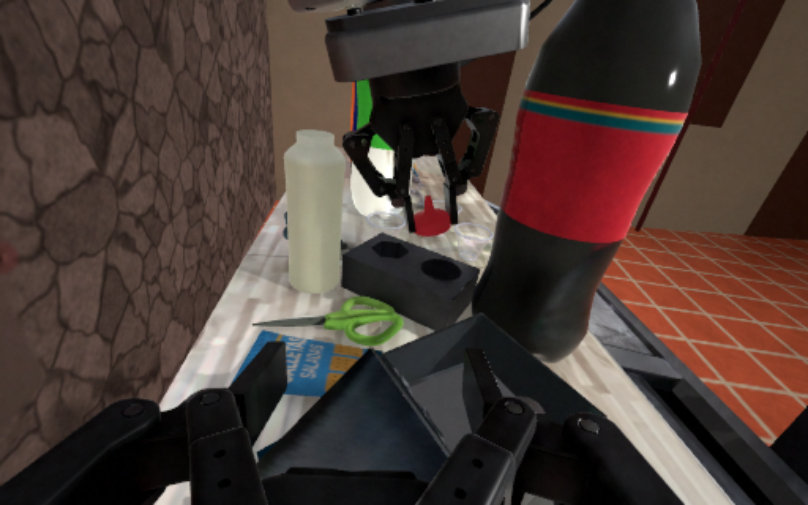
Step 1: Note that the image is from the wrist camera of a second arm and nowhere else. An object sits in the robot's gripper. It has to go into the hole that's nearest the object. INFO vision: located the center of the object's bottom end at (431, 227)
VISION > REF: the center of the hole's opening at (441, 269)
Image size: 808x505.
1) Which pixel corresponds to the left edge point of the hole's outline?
(420, 265)

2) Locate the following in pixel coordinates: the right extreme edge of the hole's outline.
(461, 273)

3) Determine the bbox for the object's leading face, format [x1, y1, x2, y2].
[412, 218, 450, 236]

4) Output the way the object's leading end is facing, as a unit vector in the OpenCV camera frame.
[0.15, 0.85, 0.50]

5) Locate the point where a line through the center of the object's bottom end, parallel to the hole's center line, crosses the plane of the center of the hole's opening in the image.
(425, 262)

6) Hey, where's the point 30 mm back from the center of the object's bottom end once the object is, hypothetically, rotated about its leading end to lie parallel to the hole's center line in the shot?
(436, 199)

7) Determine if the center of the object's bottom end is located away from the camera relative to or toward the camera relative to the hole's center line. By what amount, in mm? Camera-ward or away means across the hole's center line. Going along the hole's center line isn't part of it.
Hard to tell from this view: somewhere between 3.0 mm toward and 11.0 mm away. I'd look again from closer, or from another side.

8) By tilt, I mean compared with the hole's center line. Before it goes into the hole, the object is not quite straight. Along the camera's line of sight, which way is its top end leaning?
Toward the camera

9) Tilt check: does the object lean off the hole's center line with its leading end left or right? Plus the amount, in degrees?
right, 15°
